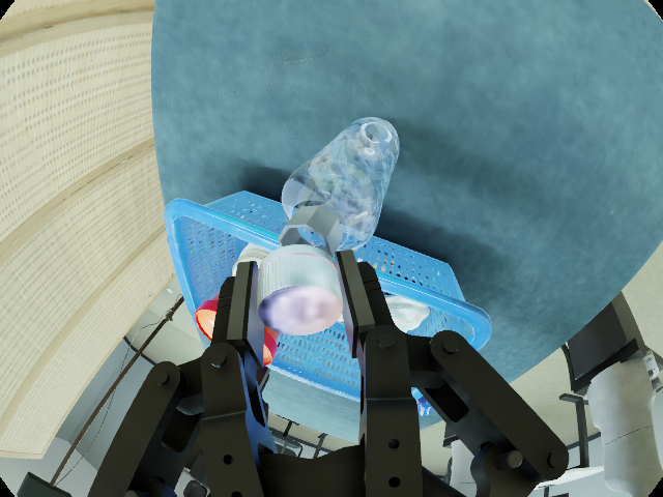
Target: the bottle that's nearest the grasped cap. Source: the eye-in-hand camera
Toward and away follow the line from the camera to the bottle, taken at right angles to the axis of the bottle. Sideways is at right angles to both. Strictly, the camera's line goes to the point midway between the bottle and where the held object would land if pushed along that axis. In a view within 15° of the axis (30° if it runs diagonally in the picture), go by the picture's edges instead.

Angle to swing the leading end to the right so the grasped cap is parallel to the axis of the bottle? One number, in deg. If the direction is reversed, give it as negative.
23
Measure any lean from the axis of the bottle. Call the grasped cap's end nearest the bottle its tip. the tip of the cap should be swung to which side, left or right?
right
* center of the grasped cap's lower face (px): (297, 274)
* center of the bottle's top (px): (304, 248)
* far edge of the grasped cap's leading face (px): (285, 298)
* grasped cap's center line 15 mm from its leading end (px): (299, 303)
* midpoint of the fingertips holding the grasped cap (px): (298, 282)
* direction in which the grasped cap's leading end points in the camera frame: [-0.13, -0.65, 0.75]
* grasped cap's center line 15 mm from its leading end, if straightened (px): (282, 300)
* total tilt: 25°
